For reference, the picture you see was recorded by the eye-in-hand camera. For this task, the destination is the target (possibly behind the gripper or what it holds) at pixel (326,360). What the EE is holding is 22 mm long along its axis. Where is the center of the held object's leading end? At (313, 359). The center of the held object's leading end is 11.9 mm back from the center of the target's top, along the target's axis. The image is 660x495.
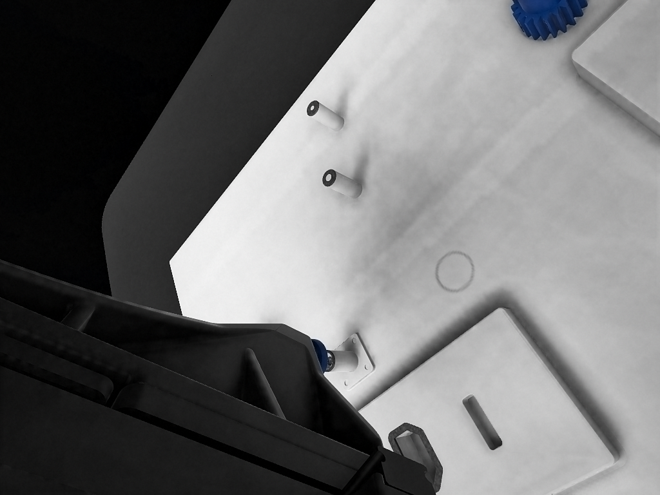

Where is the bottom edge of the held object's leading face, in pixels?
(313, 380)
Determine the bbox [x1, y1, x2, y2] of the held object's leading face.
[299, 339, 328, 380]
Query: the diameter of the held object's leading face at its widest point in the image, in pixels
41
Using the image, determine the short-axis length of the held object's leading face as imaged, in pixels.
29
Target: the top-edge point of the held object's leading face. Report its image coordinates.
(314, 339)
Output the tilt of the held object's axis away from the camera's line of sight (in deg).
43
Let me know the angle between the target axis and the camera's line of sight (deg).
41
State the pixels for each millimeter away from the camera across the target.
1.9
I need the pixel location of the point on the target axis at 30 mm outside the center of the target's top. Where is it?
(268, 359)
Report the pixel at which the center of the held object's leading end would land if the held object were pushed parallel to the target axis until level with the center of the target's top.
(335, 359)
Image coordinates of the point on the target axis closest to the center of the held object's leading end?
(304, 360)
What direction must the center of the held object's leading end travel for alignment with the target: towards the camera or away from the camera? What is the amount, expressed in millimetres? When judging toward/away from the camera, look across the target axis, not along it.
4.6 mm away
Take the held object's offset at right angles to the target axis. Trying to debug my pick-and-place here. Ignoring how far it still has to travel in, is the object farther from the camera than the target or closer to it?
Closer
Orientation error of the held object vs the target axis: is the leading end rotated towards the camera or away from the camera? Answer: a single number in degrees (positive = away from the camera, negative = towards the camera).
0
